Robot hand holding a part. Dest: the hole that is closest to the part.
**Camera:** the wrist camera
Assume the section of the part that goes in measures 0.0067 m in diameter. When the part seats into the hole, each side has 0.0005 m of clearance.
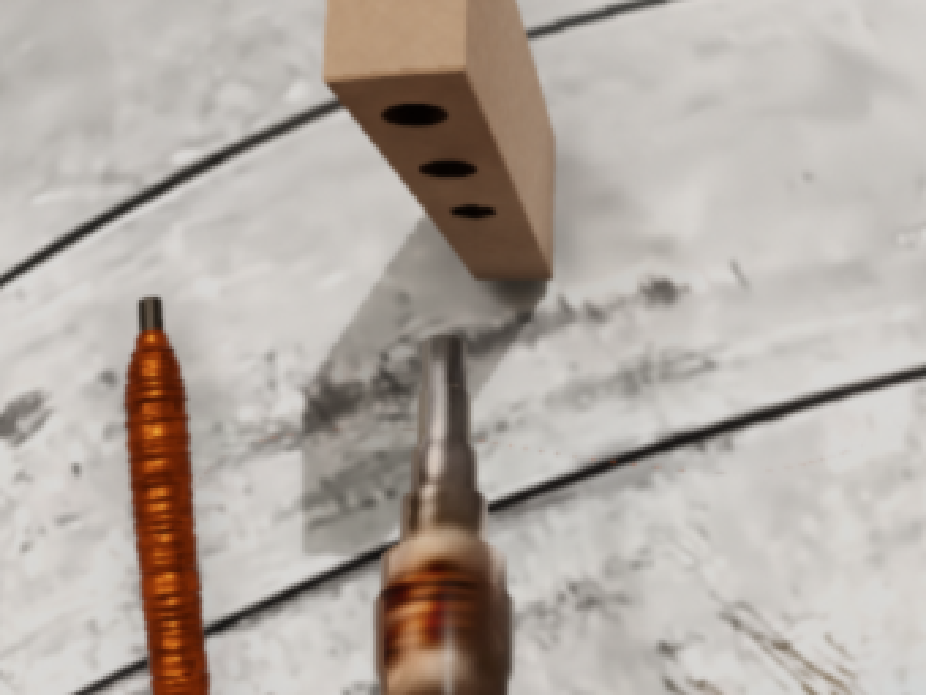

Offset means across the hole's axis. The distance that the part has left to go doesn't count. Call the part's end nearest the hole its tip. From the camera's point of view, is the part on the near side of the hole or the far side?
The near side.
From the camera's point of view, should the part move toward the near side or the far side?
Toward the far side.
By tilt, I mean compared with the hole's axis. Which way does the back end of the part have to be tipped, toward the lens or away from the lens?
Away from the lens
